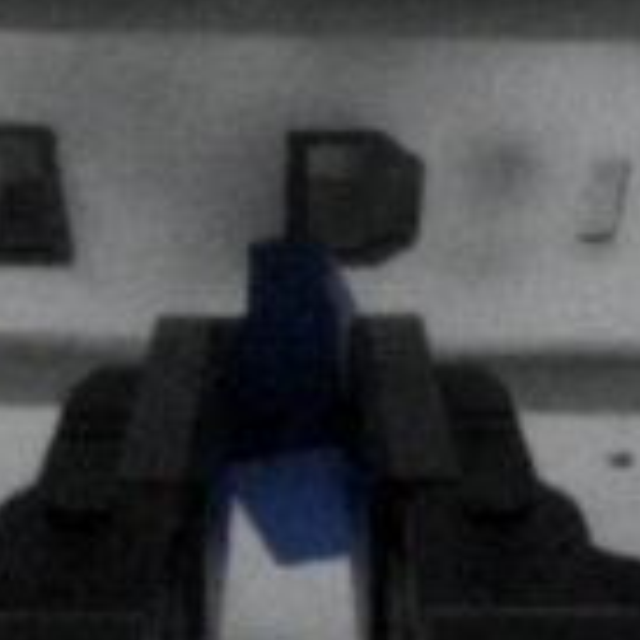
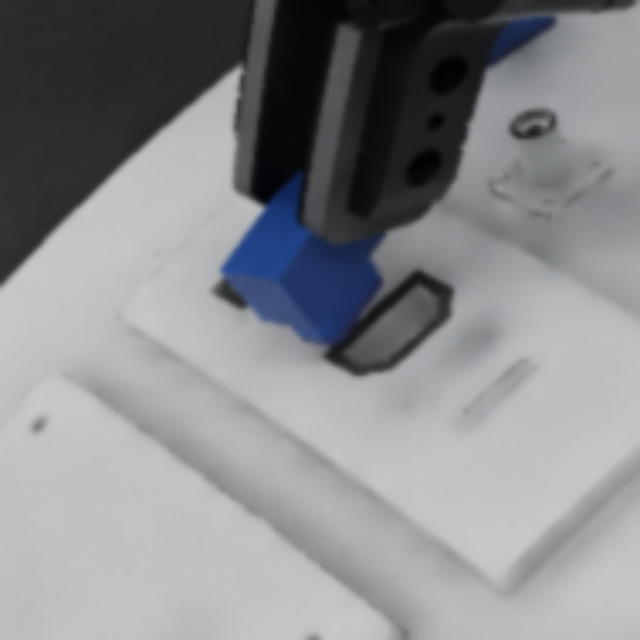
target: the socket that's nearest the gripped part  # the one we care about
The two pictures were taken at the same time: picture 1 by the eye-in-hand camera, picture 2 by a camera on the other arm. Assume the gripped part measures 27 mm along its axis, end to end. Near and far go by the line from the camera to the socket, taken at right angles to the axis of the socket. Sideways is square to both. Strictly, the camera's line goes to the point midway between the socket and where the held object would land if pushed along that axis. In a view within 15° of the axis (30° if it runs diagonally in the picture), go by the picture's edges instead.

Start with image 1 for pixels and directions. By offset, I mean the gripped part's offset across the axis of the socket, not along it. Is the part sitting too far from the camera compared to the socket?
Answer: Yes
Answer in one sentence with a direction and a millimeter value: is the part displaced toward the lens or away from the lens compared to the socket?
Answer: It is displaced 4 mm away from the lens.
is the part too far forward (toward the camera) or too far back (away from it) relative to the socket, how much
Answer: too far back, 4 mm
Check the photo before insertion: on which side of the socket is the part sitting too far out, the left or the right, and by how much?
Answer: The left, 5 mm
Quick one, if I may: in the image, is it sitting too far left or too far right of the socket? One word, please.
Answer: left
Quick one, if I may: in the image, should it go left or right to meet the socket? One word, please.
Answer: right
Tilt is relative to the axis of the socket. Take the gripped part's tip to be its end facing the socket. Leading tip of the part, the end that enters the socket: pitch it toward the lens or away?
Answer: Away
